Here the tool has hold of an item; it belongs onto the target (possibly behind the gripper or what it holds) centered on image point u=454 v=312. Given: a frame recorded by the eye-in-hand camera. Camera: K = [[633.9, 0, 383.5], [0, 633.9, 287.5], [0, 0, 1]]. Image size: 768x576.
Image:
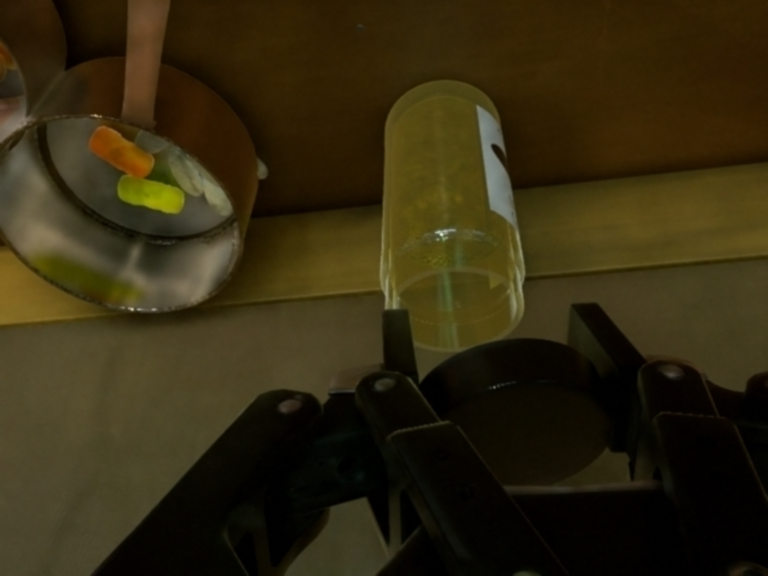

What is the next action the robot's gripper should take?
Swing the item's back end 6° left and 6° away from the camera, pivoting on its leading end. Shift the item 10.6 mm left and 7.5 mm away from the camera. Then push it straight on.

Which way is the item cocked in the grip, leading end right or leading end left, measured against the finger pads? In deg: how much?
left, 2°

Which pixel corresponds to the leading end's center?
[504, 401]

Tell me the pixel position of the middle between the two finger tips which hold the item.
[487, 339]

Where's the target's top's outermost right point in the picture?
[524, 306]

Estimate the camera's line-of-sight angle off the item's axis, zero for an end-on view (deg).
55°

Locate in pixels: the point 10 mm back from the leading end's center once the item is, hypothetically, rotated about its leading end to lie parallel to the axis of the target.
[509, 440]

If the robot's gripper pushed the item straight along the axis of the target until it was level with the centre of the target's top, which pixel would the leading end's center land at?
[491, 292]
